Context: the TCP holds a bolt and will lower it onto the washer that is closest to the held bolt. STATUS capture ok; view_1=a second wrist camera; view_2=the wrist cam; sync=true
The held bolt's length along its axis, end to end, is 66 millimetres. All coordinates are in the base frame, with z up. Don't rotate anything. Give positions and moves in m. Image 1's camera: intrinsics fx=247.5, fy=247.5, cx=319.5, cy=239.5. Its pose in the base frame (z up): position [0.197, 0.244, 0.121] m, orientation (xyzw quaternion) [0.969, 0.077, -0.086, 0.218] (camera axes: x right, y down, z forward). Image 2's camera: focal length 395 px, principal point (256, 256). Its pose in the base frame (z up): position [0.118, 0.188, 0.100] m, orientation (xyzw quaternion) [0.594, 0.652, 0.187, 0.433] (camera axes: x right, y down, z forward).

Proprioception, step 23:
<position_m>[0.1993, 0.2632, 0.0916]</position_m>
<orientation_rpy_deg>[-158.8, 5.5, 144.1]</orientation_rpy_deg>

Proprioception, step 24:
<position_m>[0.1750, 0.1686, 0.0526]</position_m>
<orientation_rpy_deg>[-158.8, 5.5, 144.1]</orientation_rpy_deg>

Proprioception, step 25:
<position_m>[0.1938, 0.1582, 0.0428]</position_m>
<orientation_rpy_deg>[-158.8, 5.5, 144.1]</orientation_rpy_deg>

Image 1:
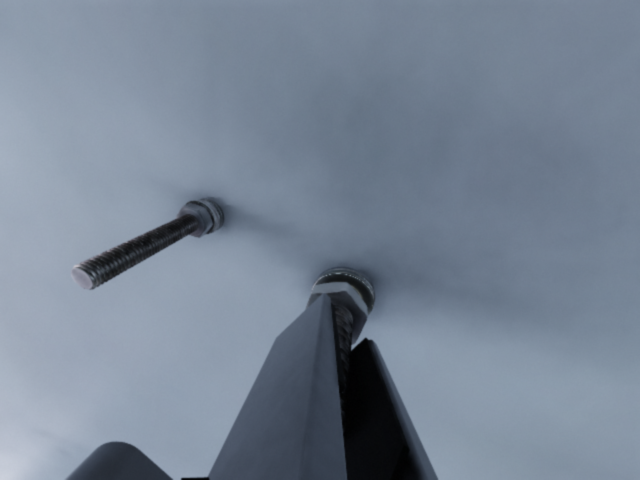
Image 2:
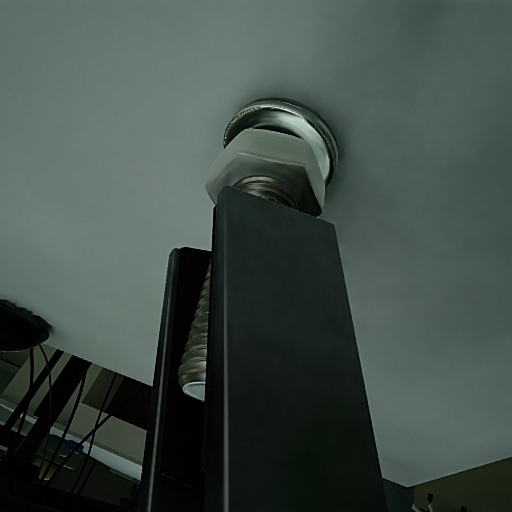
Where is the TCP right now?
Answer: [0.1938, 0.1582, 0.0428]
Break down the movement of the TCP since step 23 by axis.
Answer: [-0.0055, -0.1050, -0.0488]
